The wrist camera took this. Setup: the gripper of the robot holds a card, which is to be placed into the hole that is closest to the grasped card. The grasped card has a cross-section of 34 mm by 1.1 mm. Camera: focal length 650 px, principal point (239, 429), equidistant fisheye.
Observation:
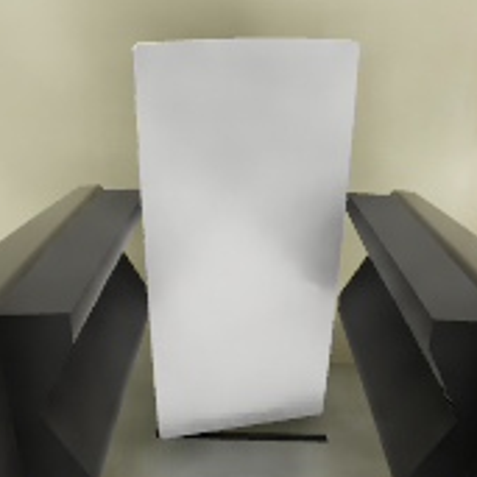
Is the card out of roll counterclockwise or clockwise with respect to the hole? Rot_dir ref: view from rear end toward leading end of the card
counterclockwise

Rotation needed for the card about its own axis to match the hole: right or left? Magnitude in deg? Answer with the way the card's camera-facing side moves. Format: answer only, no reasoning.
left, 14°

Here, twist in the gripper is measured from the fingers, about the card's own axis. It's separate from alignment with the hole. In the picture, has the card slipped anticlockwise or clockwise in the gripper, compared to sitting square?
anticlockwise

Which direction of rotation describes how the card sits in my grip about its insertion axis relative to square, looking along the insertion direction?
Counterclockwise

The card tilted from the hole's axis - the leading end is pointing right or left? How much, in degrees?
right, 1°

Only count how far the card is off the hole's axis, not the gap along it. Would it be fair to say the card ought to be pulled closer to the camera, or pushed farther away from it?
pulled

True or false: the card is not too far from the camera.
False

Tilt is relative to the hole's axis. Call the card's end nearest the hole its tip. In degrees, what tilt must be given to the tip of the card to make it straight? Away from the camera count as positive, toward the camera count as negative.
-2°

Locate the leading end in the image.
(242, 424)

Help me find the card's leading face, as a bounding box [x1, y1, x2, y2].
[159, 410, 322, 439]

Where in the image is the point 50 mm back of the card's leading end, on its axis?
(247, 188)

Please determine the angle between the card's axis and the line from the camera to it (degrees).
49°

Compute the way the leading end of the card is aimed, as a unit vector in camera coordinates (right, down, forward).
[-0.01, 0.75, 0.66]

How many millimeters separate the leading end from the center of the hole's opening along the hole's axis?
1.9 mm

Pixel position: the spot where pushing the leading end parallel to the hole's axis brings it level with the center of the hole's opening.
(242, 431)

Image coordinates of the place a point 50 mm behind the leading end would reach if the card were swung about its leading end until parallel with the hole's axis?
(255, 185)
